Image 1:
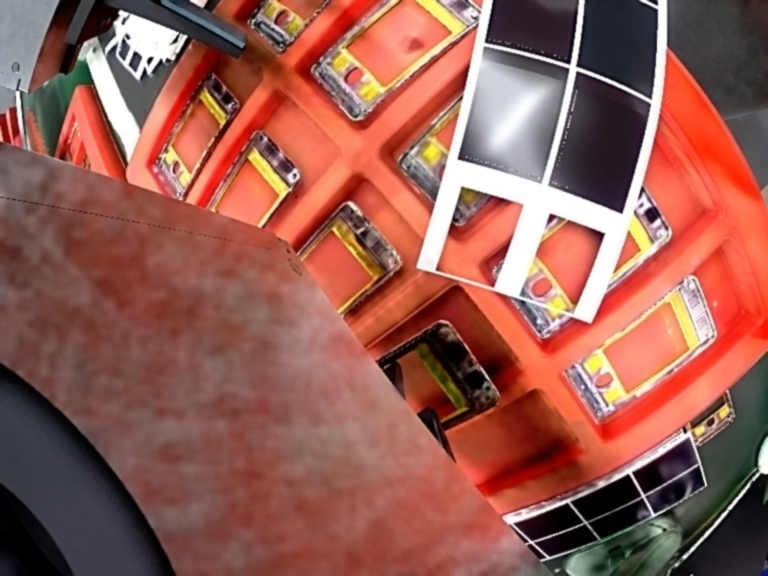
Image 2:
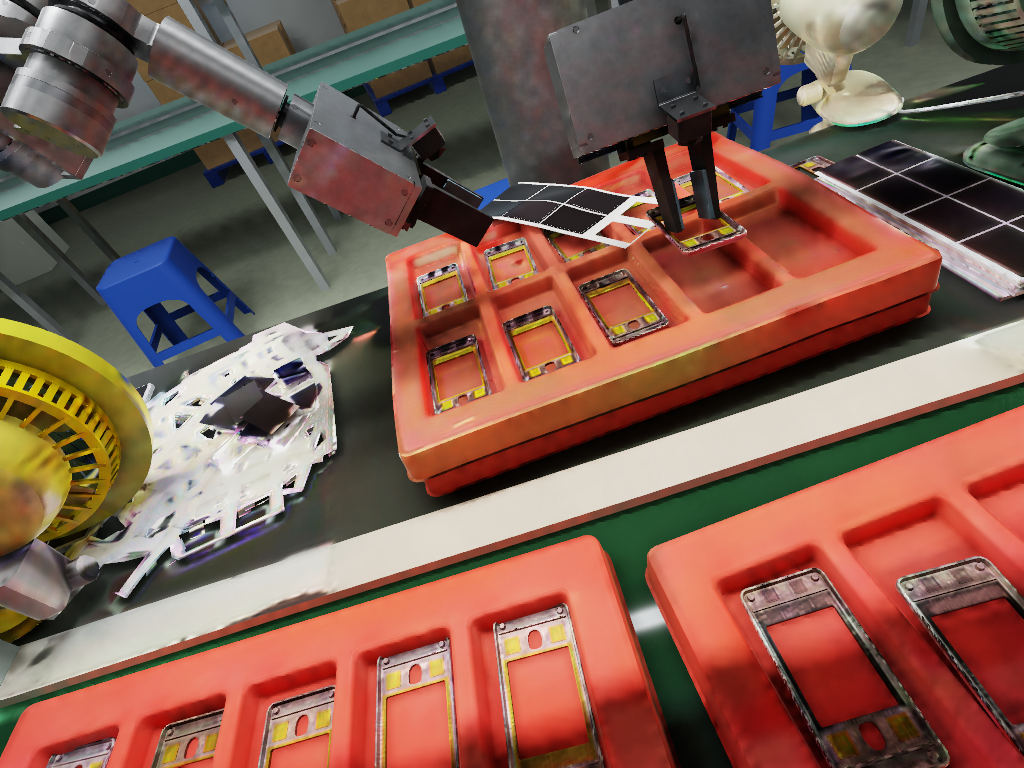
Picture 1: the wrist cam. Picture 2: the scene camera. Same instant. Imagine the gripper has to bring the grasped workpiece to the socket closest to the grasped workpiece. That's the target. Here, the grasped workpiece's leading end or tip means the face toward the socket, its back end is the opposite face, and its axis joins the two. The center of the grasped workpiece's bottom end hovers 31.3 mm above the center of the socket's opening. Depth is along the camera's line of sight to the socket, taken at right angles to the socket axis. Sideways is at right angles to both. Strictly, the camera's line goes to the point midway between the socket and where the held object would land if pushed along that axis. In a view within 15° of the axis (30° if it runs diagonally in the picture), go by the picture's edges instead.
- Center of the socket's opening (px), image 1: [405, 384]
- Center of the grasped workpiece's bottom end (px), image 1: [393, 403]
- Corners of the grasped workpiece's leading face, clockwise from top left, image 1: [301, 402], [445, 314], [503, 397], [354, 464]
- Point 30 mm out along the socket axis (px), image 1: [389, 414]
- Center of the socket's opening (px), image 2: [703, 260]
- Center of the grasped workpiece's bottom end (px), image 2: [692, 225]
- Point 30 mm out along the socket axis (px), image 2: [702, 229]
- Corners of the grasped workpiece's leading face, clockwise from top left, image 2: [645, 216], [698, 197], [749, 237], [685, 259]
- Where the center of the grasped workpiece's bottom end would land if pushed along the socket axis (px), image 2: [694, 258]
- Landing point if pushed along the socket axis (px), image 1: [409, 372]
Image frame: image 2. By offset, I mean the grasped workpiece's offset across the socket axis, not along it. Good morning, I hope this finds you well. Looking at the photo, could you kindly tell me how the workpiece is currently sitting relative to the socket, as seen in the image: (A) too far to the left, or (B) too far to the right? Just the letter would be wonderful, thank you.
A
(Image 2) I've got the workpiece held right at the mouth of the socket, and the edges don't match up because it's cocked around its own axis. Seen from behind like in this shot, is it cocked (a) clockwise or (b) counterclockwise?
a
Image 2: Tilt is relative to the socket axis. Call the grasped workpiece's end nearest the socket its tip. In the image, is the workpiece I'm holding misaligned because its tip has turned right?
Yes
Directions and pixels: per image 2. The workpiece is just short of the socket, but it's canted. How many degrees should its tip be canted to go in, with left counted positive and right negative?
+2°
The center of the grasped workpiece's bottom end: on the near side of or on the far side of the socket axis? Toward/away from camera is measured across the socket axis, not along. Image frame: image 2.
Far side
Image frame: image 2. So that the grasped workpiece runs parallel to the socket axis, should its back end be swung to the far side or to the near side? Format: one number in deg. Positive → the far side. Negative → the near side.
-4
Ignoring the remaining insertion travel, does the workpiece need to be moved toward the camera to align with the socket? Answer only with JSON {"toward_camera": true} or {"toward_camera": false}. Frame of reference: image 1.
{"toward_camera": false}
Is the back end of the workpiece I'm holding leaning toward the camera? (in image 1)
Yes.
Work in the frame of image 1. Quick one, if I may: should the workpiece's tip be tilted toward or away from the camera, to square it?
Toward
